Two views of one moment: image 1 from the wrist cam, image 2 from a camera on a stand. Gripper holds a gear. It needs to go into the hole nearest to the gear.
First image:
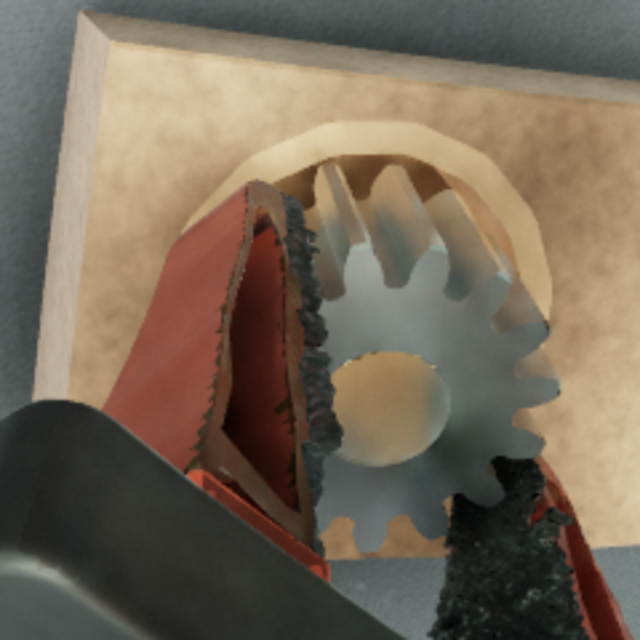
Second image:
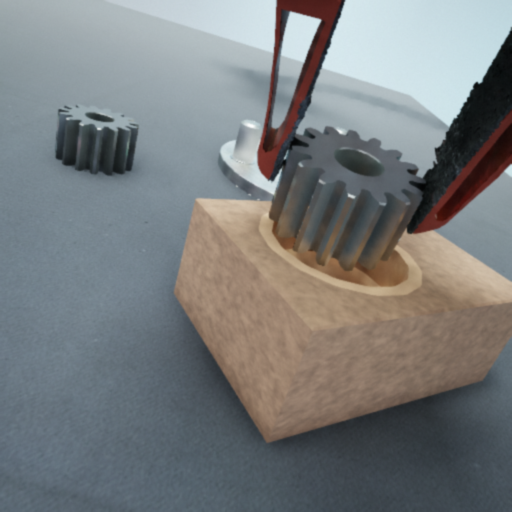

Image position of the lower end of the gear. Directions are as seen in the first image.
(348, 309)

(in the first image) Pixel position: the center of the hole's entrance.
(362, 322)

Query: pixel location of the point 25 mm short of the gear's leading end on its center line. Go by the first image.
(382, 408)

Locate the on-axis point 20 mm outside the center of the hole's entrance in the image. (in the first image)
(413, 372)

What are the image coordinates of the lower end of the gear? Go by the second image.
(330, 227)

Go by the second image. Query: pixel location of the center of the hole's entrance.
(340, 246)

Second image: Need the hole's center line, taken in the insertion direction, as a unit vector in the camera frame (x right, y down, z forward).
[-0.27, 0.85, 0.45]

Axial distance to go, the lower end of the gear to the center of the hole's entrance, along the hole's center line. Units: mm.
5.4 mm

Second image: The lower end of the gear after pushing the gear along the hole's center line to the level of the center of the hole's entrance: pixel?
(325, 241)

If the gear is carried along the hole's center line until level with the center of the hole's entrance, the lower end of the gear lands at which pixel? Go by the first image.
(336, 297)

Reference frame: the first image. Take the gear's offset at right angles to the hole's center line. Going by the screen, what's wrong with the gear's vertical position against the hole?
It's high

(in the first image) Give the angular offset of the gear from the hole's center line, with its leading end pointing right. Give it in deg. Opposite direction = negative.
9

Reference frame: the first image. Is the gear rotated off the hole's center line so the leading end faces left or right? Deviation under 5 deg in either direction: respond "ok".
right

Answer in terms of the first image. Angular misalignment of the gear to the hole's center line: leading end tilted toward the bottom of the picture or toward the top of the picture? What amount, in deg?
up, 9 deg

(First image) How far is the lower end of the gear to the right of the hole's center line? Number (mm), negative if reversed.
-3.6

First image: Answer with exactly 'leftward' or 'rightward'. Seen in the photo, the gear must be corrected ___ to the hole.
rightward
